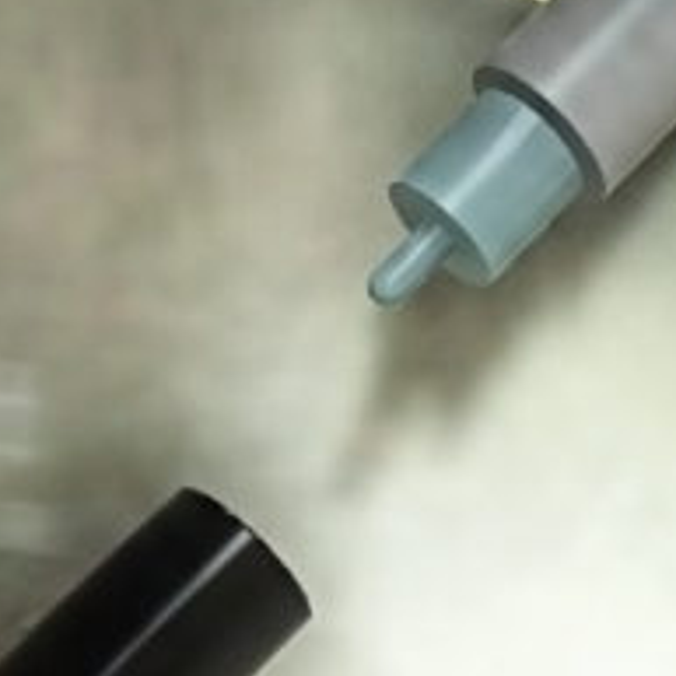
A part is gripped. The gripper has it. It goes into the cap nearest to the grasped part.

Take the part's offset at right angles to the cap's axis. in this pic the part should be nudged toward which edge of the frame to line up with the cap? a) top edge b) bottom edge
b
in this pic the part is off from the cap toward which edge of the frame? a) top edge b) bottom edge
a
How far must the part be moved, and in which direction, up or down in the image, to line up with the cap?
5.9 mm down
